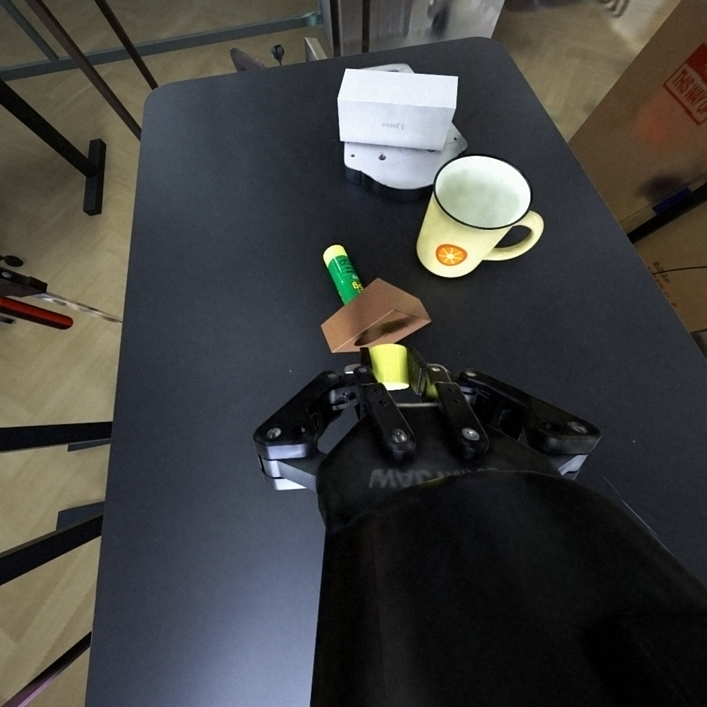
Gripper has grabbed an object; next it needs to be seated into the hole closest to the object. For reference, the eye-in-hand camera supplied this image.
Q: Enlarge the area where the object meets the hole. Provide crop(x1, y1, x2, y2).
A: crop(310, 270, 460, 420)
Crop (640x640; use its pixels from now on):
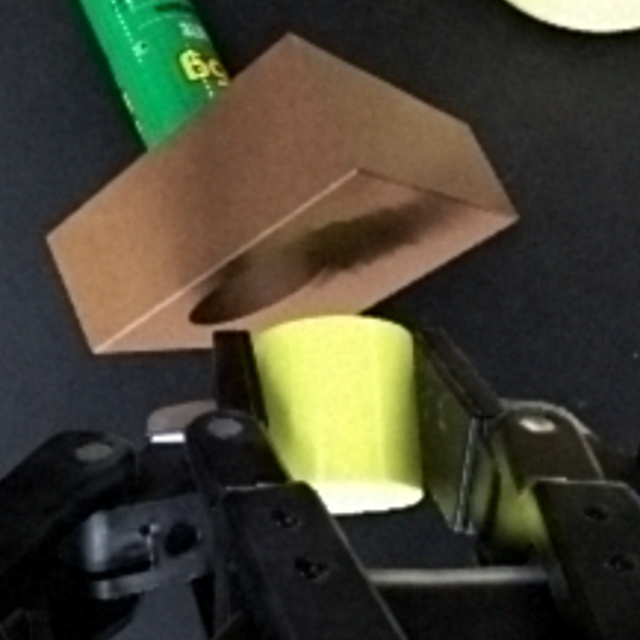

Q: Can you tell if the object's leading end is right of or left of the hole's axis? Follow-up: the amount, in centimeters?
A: 0.8 cm right

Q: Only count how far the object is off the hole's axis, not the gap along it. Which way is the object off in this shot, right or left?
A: It's off to the right.

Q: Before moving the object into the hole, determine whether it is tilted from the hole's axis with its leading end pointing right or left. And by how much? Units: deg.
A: 21.3 degrees right

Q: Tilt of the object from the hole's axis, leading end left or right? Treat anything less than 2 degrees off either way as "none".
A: Right

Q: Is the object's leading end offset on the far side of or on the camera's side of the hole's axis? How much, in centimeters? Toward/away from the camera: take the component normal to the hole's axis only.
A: Unclear from this view: somewhere between 1.5 cm to the camera's side and 0.5 cm to the camera's side. A closer look or another angle would help.

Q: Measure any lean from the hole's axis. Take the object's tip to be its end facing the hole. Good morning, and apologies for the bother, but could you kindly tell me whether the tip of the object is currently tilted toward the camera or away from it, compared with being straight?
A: Away

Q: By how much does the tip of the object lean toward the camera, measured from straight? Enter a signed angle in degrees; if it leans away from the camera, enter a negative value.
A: -8.6°

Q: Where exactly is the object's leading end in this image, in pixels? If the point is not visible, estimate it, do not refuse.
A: (329, 343)

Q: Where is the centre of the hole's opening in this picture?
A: (258, 290)

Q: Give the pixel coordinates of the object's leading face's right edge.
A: (411, 337)

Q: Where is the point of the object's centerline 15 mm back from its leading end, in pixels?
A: (333, 420)

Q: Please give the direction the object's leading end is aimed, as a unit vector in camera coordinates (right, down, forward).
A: [0.00, -0.95, 0.31]

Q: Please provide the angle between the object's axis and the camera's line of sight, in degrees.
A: 71.4

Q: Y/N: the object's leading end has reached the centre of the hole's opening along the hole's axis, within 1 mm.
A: No

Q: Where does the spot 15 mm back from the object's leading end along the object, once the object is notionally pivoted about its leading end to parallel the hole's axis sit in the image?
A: (364, 415)

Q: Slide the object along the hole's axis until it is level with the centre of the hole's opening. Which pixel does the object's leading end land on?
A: (288, 257)
